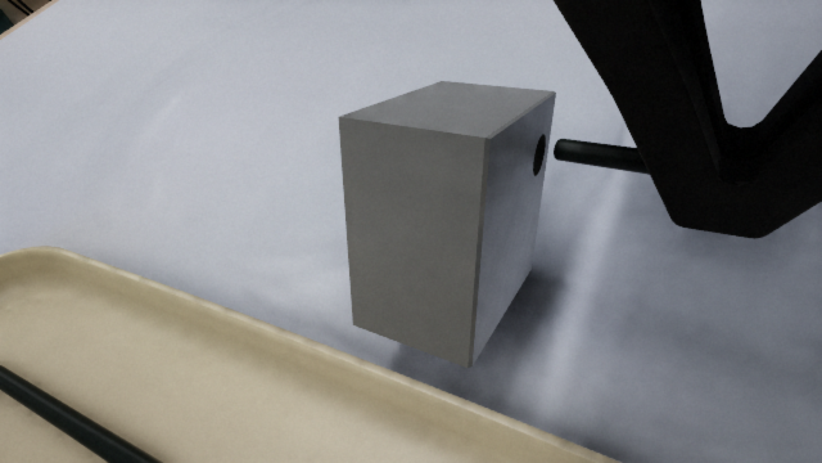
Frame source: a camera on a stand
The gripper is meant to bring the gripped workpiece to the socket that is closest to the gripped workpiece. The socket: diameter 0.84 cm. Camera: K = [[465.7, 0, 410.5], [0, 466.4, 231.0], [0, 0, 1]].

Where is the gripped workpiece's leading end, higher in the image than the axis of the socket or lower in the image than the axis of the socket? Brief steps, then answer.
Leading end at (555, 148), socket at (539, 155)
Gap along the axis ≈ 2.5 mm
Pushed straight in, it lands at (543, 146)
Its miss has a component of 8.8 px up in the image
Scale that way ≈ 5.06 px/mm
Offset = 8.8 / 5.06 = 1.7 mm
Final answer: Higher

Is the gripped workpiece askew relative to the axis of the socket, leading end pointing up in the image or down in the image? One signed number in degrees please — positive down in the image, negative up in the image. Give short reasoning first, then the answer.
Leading end at (555, 148)
10 mm back along its center line: (607, 156)
If it were straight, that would be at (607, 156)
The difference has a component of 0.1 px up in the image
At about 5.36 px/mm, that's 0.1 / 5.36 = 0.0 mm
Its rear end leans asin(0.0 / 10) = 0° that way
Final answer: 0
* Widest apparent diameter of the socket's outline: 43 px
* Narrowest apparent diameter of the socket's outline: 9 px
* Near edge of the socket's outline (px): (534, 154)
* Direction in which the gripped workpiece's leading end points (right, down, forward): [-0.87, -0.22, 0.44]
